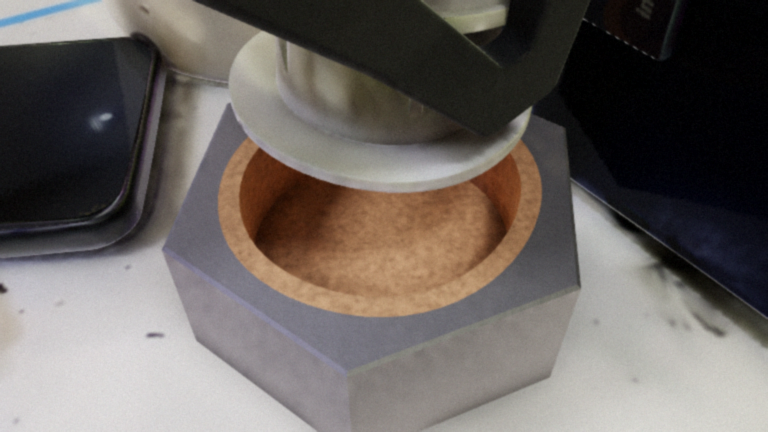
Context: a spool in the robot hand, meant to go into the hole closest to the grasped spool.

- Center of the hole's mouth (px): (380, 181)
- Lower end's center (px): (383, 89)
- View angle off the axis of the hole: 46°
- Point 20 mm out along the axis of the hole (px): (380, 105)
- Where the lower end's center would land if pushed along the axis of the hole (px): (383, 164)

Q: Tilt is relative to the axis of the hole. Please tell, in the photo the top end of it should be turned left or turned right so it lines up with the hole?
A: left

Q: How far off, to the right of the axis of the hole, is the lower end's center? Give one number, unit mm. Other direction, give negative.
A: 1

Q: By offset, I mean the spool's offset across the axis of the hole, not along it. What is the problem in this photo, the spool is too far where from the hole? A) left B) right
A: B

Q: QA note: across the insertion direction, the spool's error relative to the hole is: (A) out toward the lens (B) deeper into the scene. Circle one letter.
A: B

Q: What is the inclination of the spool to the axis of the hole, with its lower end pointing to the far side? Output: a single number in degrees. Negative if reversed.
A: -1
